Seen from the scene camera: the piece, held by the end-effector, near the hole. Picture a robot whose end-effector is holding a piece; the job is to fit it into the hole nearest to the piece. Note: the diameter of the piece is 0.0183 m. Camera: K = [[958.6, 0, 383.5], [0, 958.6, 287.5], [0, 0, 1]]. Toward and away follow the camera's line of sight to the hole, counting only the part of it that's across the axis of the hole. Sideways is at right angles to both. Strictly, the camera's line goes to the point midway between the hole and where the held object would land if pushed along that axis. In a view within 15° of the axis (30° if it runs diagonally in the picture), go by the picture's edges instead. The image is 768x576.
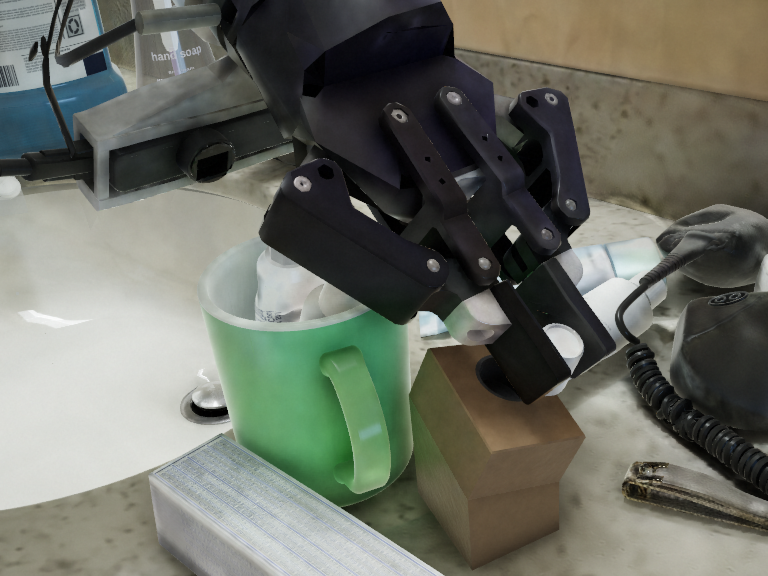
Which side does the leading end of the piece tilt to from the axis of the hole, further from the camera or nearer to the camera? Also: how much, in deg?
8° further

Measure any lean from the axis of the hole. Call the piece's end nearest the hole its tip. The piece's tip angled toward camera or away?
away

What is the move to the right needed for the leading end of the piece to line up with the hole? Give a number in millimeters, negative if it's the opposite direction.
-10

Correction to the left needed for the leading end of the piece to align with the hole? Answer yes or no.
yes

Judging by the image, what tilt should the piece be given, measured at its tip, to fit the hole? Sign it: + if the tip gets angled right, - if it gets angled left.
3°

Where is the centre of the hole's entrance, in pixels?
(506, 377)

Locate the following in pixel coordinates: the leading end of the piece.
(540, 375)

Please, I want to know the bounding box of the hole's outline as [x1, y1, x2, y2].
[479, 357, 534, 398]

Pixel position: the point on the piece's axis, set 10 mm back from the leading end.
(551, 357)

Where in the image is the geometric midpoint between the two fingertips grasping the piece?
(572, 377)

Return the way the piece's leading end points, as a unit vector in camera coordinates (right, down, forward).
[-0.26, 0.64, 0.72]

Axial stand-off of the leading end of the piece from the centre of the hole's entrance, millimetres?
6 mm

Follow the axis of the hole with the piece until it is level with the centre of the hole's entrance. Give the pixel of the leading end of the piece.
(534, 386)

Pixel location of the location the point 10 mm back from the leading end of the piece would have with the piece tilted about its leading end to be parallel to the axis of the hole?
(551, 354)
